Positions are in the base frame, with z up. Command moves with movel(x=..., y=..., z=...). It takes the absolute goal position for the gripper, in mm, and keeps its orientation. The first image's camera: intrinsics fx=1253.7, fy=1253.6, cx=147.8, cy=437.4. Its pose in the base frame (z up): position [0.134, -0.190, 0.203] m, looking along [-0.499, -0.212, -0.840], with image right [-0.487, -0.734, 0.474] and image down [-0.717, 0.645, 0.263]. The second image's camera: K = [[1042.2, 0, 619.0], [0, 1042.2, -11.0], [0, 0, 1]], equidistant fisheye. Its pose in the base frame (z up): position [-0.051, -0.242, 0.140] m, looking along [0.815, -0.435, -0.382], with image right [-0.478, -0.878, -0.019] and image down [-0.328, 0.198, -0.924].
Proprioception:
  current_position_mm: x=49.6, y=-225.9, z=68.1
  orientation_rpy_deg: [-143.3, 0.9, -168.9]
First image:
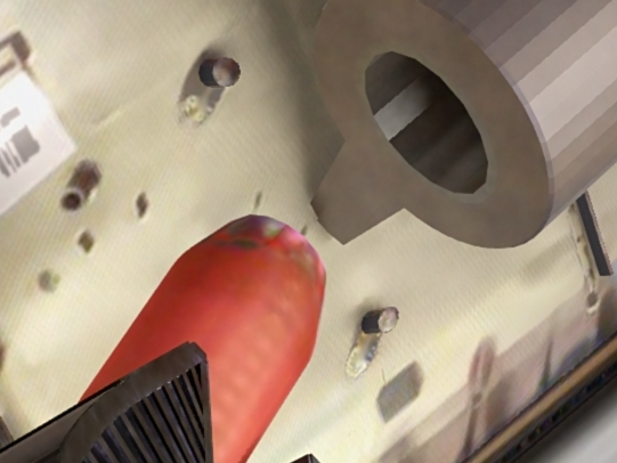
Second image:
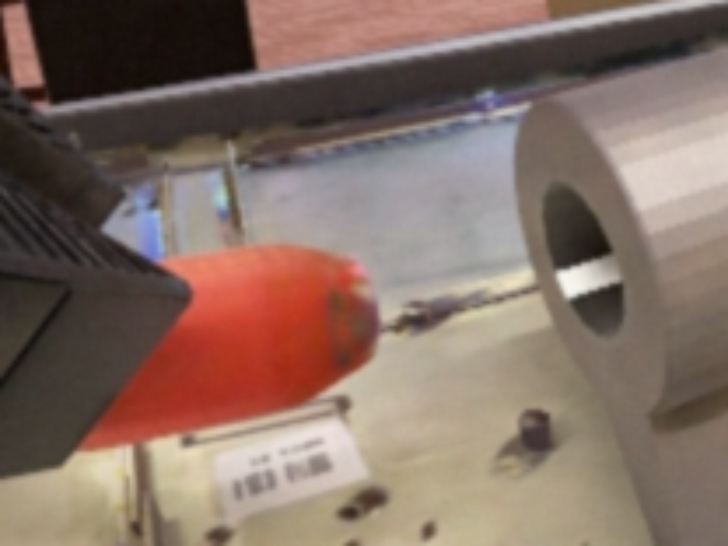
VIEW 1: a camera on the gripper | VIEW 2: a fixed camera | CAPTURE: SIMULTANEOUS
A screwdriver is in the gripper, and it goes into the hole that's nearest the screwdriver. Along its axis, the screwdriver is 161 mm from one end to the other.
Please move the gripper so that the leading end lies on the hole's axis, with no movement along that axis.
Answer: movel(x=47.7, y=-225.9, z=65.0)
